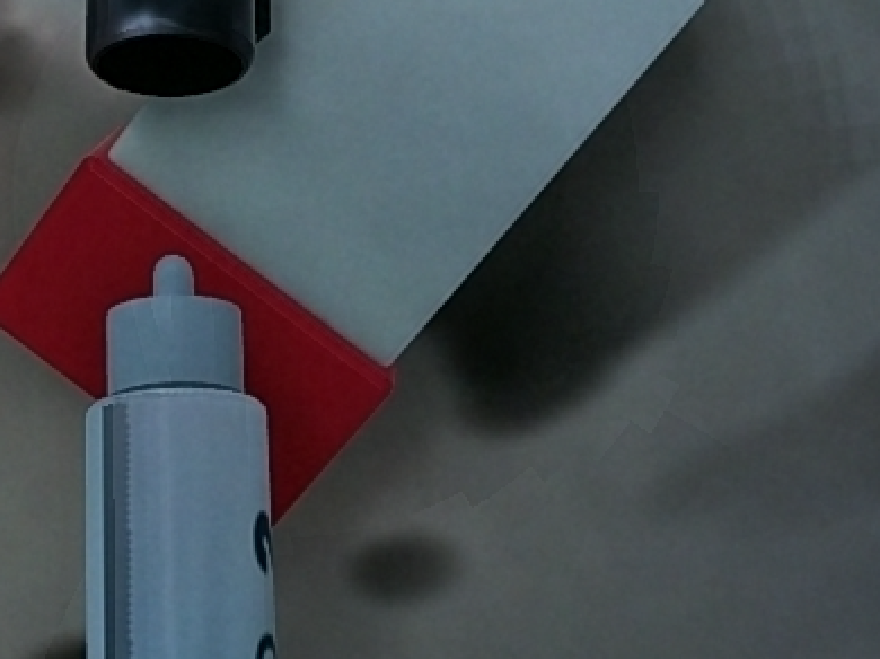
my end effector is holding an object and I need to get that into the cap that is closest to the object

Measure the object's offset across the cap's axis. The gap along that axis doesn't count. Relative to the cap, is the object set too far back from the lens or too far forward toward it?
Too far back from the lens, 1.8 mm.
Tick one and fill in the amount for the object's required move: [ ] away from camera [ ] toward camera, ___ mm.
Toward camera, 1.8 mm
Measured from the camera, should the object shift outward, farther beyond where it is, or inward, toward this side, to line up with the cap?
Inward
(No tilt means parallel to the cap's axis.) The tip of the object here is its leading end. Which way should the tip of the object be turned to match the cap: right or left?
Right
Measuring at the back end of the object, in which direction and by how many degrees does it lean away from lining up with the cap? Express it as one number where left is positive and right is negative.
-2°
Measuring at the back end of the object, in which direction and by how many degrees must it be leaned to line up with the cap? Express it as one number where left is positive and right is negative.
+2°
